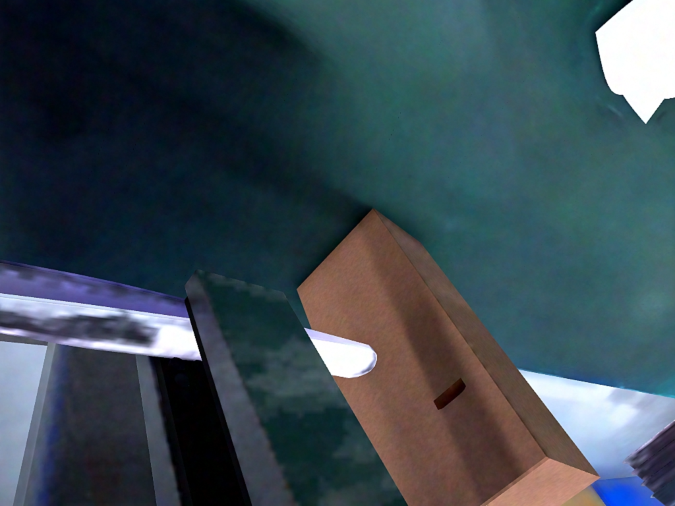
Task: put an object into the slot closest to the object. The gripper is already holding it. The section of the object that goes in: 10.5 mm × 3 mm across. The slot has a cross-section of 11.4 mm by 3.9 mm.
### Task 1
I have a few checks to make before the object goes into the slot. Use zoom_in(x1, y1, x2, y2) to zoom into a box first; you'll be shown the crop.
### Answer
zoom_in(270, 250, 490, 470)
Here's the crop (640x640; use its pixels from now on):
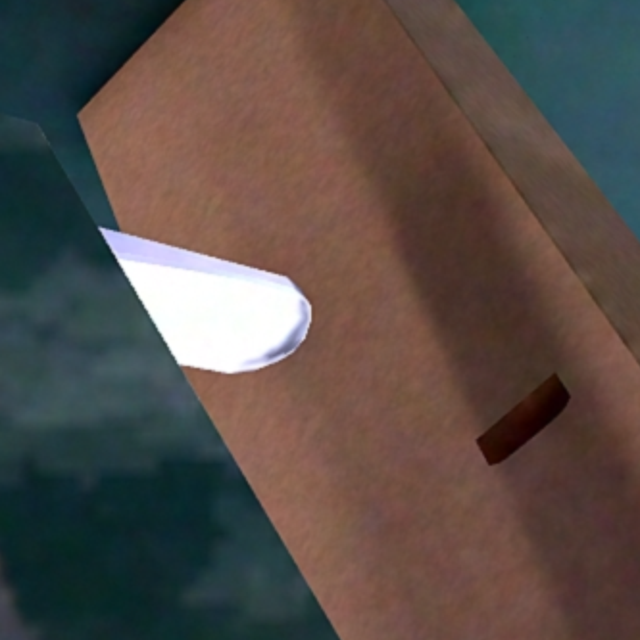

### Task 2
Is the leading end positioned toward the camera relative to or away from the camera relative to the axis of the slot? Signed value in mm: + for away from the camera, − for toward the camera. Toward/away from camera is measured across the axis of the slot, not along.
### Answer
6

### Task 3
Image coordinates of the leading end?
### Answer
[293, 334]

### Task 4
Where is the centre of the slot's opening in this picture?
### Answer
[523, 421]

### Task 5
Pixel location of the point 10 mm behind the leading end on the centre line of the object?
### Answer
[215, 319]

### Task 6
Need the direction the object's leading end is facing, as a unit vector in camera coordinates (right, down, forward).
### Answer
[0.72, 0.27, 0.64]

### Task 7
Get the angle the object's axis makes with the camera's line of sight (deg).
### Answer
43°

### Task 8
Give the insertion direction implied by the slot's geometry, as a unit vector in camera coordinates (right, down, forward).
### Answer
[0.68, 0.41, 0.60]

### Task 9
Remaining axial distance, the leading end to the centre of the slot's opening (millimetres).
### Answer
30 mm

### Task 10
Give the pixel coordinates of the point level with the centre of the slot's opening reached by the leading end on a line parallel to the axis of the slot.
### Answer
[476, 412]

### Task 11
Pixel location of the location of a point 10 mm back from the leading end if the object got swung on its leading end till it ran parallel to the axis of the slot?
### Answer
[220, 303]

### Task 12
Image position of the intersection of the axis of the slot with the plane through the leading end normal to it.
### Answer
[341, 342]

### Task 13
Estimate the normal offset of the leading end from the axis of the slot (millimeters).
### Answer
6 mm
